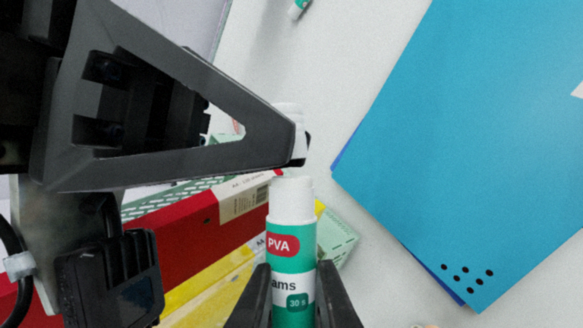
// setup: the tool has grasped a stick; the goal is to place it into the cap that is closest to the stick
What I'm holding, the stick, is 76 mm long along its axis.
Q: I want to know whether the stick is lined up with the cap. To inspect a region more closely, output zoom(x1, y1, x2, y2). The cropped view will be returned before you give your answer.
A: zoom(180, 100, 400, 320)
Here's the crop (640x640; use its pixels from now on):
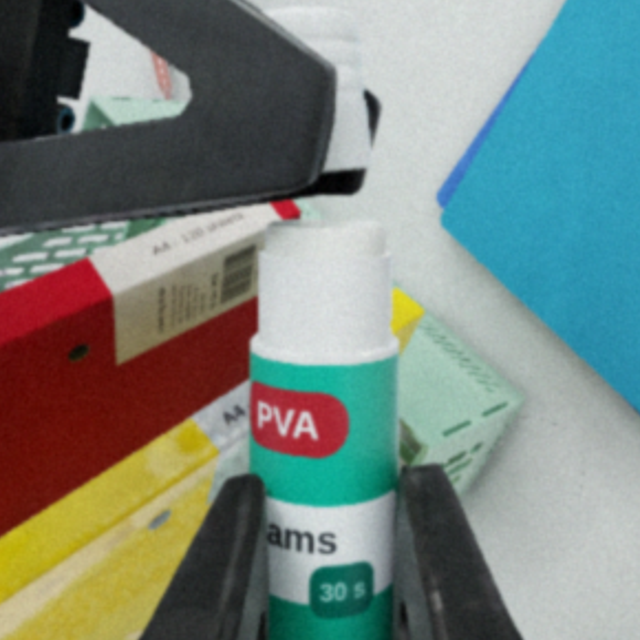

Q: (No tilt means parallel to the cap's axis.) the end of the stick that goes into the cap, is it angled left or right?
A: right

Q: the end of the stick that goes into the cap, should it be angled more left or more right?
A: left

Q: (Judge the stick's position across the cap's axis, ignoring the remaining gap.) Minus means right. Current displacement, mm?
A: -2.9 mm

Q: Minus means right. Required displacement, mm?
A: 2.9 mm
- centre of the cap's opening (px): (298, 174)
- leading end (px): (325, 221)
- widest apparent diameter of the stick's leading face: 121 px
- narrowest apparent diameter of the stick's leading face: 7 px
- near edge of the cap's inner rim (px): (297, 173)
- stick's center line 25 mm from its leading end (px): (324, 413)
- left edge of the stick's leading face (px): (265, 221)
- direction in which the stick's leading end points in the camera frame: [0.01, -1.00, -0.01]

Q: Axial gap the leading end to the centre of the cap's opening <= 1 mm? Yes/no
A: no
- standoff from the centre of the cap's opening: 0.0065 m
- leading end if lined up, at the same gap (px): (303, 223)
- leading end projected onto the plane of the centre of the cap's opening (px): (320, 172)
